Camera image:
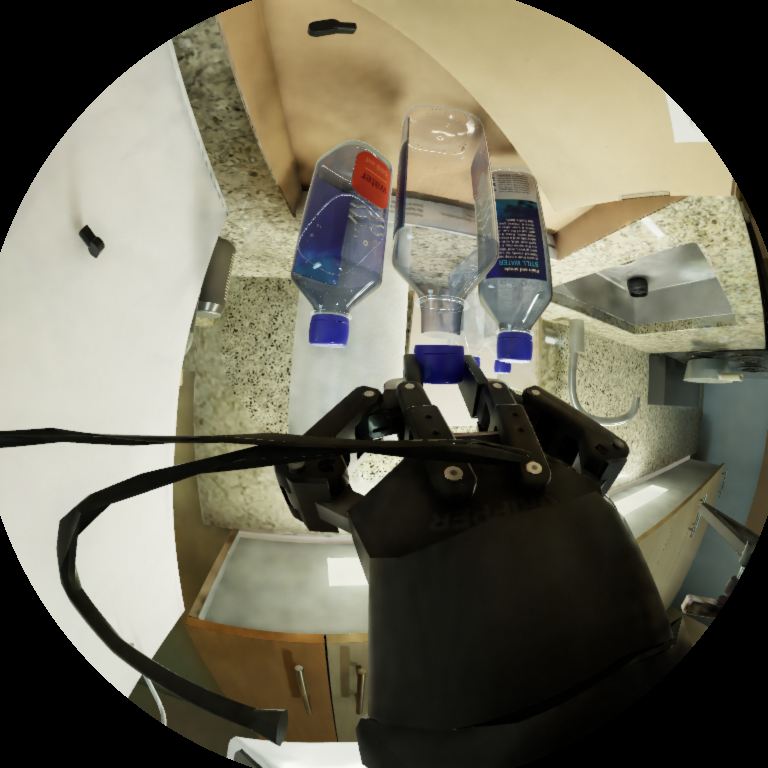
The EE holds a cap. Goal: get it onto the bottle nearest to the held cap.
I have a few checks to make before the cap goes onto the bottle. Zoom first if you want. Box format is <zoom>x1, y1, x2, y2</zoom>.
<zoom>390, 300, 490, 400</zoom>
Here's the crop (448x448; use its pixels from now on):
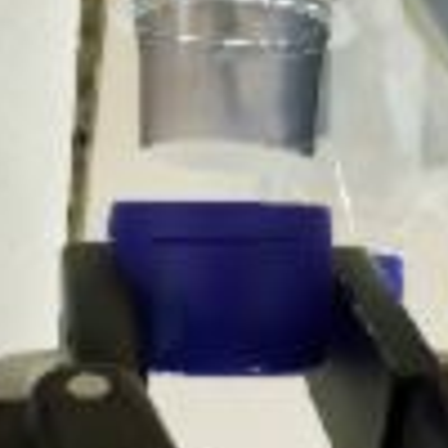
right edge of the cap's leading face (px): (331, 204)
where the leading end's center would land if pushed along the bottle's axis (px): (222, 160)
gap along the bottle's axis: 6 mm
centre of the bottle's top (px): (226, 158)
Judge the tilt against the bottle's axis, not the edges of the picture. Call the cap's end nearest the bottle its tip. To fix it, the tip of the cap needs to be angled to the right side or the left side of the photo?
It needs to be angled to the right side.
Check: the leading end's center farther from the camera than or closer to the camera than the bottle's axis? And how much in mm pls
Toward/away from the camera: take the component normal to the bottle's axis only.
Can't tell exactly from this view: probably between 4 mm closer and 10 mm farther. I'd look again from closer, or from another side.
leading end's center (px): (220, 202)
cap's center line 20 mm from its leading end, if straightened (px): (211, 354)
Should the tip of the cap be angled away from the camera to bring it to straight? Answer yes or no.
yes
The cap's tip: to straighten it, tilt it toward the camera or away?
Away, by 7°.
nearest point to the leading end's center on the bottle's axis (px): (224, 200)
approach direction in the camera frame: [0.07, -1.00, -0.01]
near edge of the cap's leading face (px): (220, 201)
